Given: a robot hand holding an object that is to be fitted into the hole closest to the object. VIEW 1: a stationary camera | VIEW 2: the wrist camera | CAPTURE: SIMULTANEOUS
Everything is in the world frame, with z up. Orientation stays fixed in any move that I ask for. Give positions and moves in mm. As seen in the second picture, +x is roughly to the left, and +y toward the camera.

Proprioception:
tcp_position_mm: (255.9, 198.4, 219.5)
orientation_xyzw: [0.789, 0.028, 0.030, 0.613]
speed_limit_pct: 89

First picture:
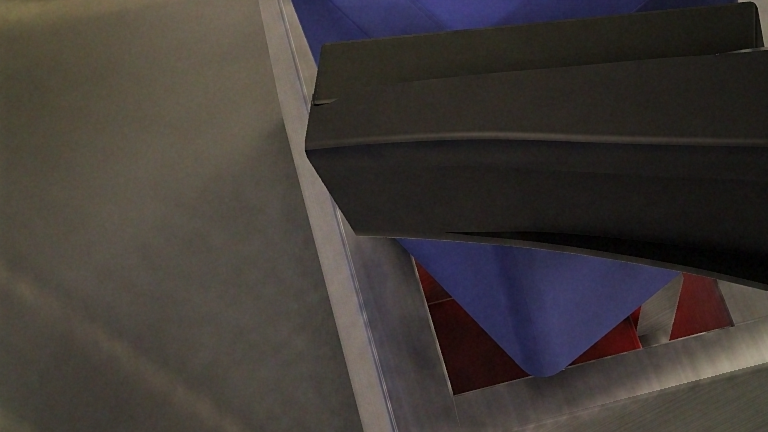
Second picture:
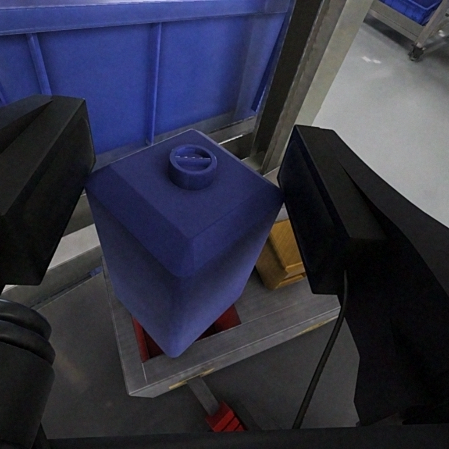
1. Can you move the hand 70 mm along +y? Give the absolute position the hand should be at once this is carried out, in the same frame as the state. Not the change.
(255.9, 268.4, 219.5)
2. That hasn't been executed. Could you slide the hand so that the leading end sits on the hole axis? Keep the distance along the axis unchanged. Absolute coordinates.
(255.6, 198.3, 219.5)
